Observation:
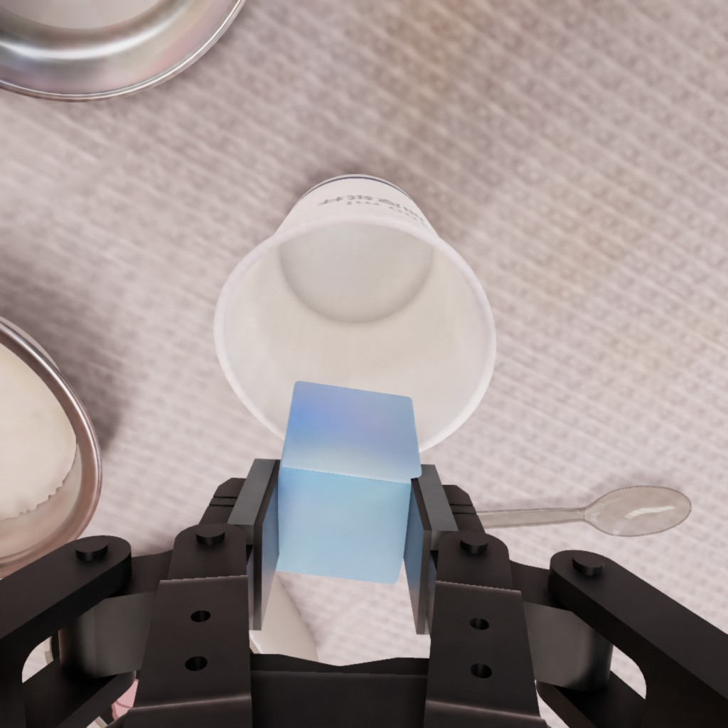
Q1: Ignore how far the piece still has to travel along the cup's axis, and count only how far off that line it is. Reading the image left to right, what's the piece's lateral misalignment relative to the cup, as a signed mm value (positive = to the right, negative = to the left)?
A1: -3 mm
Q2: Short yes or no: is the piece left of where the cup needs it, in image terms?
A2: Yes
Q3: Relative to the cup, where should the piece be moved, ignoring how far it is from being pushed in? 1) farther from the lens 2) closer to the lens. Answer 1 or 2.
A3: 2
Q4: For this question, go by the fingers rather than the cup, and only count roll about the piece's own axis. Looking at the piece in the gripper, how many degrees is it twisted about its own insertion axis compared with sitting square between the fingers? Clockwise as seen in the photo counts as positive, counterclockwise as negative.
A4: 7°
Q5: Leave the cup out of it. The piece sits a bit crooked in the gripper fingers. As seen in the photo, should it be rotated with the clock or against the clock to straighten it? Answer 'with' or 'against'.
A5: against
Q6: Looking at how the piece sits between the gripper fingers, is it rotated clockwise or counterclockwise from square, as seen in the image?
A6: Clockwise
